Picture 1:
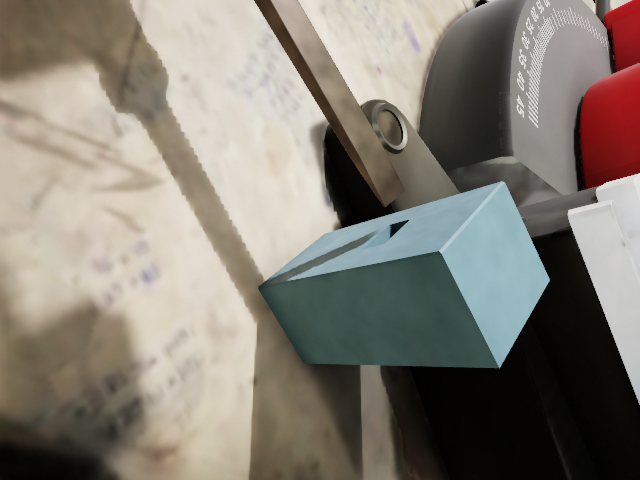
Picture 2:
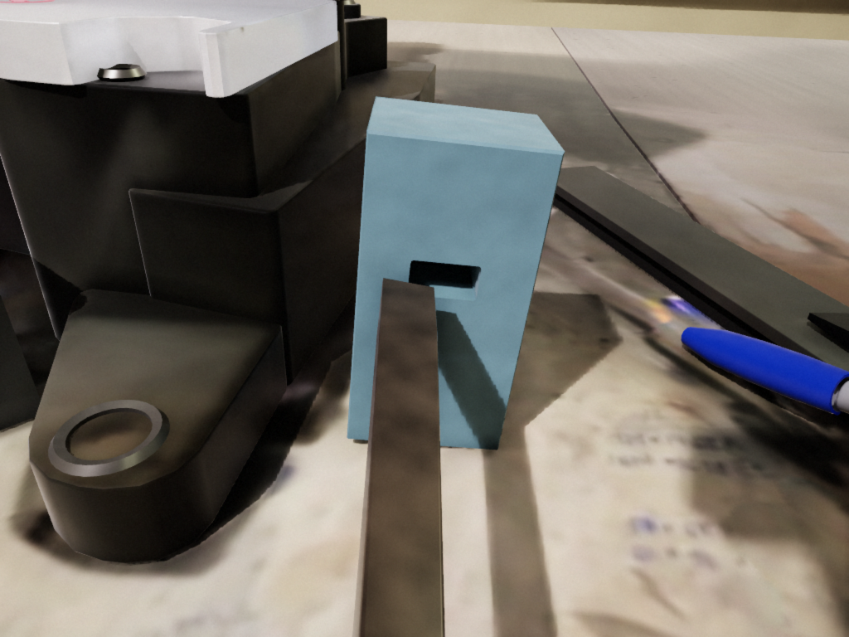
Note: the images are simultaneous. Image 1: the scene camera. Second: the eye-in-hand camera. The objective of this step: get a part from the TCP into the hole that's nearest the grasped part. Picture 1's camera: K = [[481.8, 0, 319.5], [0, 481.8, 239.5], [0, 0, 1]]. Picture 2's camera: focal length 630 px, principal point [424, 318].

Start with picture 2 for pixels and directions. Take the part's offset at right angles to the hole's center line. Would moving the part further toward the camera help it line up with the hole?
No
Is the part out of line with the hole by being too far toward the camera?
Yes
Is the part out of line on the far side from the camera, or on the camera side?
On the camera side, 3.2 mm.
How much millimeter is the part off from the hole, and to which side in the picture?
7.0 mm to the left
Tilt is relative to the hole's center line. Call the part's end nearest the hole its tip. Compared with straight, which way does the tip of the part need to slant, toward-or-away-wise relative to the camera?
Away from the camera
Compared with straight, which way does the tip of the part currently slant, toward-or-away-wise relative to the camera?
Toward the camera
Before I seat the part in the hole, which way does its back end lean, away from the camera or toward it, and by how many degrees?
Away from the camera, by 5 degrees.
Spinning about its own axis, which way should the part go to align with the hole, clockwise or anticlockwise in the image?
It should go anticlockwise.
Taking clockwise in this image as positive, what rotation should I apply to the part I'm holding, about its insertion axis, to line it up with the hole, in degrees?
-6°
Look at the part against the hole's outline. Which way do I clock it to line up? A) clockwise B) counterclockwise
B
